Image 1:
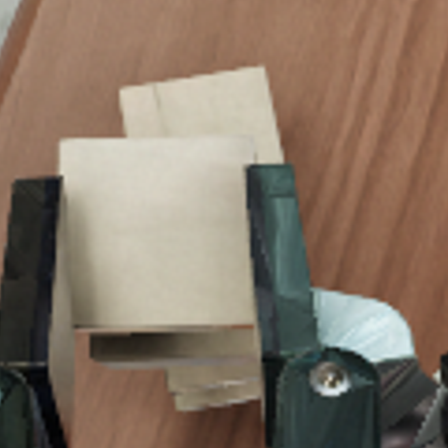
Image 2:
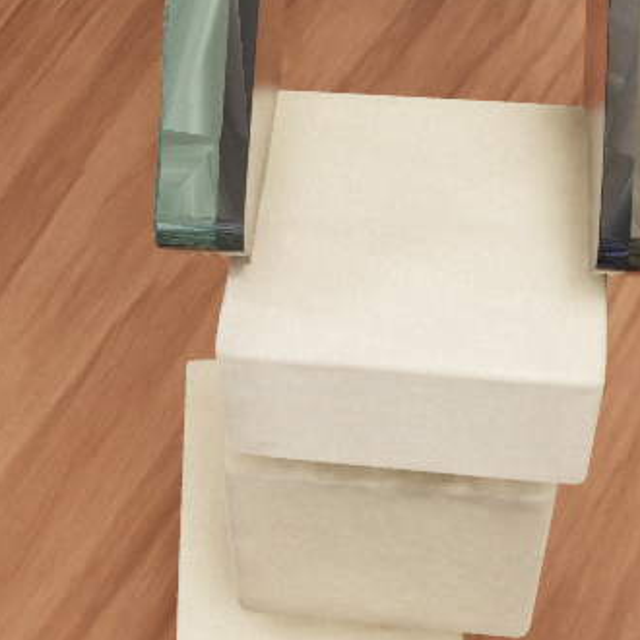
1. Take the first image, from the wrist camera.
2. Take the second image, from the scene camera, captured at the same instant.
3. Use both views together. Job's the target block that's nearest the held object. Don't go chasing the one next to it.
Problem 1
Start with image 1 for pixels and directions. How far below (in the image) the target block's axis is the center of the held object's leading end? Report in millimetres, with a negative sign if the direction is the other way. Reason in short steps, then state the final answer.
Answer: Leading end at x=163, y=242, target block at x=176, y=267
Gap along the axis ≈ 6.0 mm
Pushed straight on, it lands at x=165, y=247
Its miss has a component of 19.8 px up in the image
Scale that way ≈ 5.94 px/mm
Offset = 19.8 / 5.94 = 3.3 mm
Final answer: -3.3

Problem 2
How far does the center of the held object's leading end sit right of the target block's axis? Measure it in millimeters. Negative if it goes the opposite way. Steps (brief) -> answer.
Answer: Leading end at x=163, y=242, target block at x=176, y=267
Gap along the axis ≈ 6.0 mm
Pushed straight on, it lands at x=165, y=247
Its miss has a component of 11.8 px left
Scale that way ≈ 6.12 px/mm
Offset = 11.8 / 6.12 = 1.9 mm
Final answer: -1.9

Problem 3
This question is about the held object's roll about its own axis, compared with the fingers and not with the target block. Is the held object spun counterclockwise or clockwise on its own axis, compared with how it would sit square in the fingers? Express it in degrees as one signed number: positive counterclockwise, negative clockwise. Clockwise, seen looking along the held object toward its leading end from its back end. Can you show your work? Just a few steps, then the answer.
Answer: Across its leading end, its midline runs from x=70, y=244 to x=257, y=239
Square in the fingers, that would run from x=70, y=247 to x=257, y=236
So it's rolled about 2° clockwise
Final answer: -2

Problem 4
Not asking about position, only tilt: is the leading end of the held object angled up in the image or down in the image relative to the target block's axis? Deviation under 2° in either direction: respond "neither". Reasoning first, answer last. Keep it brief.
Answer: Leading end at x=163, y=242
10 mm back along its center line: x=159, y=234
If it were straight, that would be at x=160, y=233
The difference has a component of 1.0 px down in the image
At about 6.41 px/mm, that's 1.0 / 6.41 = 0.2 mm
Its back end leans asin(0.2 / 10) = 1° that way, so its leading end points up in the image
Final answer: neither

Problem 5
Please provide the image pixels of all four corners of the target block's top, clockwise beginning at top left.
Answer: x=84, y=180, x=261, y=172, x=273, y=354, x=88, y=362

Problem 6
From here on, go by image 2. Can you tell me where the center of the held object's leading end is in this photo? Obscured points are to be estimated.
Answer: x=416, y=332

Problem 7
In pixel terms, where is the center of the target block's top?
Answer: x=398, y=340

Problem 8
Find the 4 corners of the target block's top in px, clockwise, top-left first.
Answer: x=259, y=205, x=565, y=221, x=558, y=497, x=216, y=468

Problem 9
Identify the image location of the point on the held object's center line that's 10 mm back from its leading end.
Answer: x=418, y=260

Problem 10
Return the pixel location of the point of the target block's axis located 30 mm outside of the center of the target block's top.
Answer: x=401, y=113

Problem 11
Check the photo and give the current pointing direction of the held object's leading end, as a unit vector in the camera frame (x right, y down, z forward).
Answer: [0.09, 0.61, 0.79]

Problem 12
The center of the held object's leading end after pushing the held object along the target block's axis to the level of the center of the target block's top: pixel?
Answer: x=414, y=371

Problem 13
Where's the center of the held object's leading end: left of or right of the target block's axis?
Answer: Right

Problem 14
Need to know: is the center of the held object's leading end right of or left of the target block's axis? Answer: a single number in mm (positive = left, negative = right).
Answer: -1.6
